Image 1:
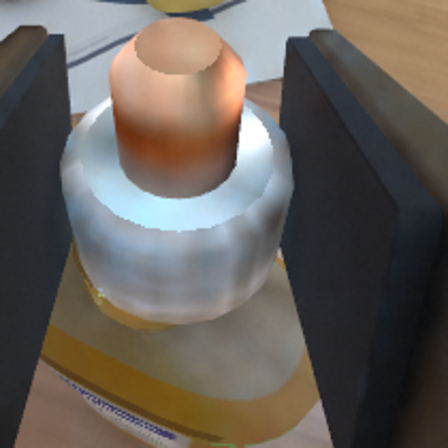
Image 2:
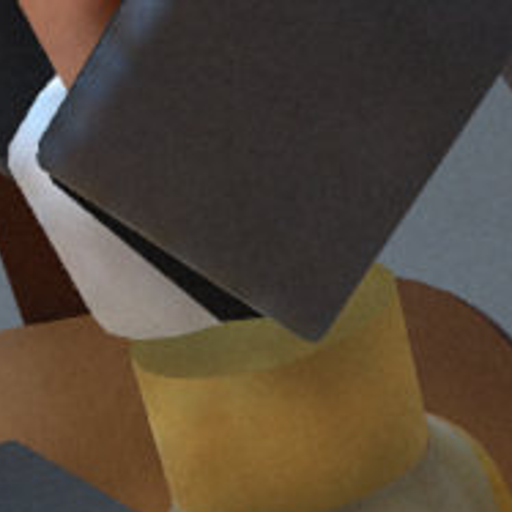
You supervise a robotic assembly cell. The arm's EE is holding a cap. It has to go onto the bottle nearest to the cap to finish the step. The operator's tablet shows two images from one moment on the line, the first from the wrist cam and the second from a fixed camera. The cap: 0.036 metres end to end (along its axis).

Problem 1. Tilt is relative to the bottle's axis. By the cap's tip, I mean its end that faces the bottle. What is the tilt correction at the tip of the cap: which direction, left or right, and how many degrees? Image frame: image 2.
Left, 11°
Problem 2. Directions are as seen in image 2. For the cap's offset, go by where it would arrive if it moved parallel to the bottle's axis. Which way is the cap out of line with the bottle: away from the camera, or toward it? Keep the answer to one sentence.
It is out of line away from the camera.
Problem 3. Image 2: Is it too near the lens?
No
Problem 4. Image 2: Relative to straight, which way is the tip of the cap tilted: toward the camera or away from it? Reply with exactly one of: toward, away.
away
